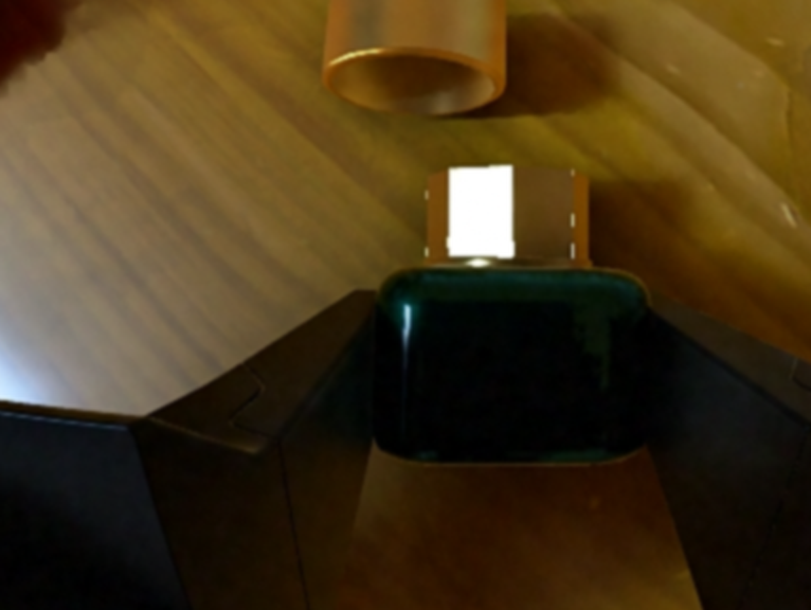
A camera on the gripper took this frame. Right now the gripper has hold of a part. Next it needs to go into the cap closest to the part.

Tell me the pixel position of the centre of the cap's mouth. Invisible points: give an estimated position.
(413, 87)
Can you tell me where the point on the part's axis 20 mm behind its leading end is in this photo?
(506, 301)
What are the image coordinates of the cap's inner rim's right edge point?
(494, 89)
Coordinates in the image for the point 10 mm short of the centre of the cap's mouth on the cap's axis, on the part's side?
(410, 145)
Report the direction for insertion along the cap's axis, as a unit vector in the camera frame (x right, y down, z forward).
[0.03, -0.98, 0.17]
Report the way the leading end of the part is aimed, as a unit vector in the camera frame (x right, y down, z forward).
[0.02, -1.00, 0.08]
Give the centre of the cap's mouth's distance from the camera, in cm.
11.6 cm
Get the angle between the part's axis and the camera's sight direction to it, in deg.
81°
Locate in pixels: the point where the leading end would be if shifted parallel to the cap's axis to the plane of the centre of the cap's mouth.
(509, 87)
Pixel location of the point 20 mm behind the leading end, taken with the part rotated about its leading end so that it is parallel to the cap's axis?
(506, 300)
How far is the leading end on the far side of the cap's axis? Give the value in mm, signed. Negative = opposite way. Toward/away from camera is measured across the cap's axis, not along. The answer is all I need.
-1.2
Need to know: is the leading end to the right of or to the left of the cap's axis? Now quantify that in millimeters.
right, 15.9 mm
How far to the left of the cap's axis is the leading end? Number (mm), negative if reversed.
-15.9
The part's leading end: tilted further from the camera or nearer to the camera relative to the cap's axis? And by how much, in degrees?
nearer, 5°
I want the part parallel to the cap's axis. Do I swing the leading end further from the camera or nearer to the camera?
further
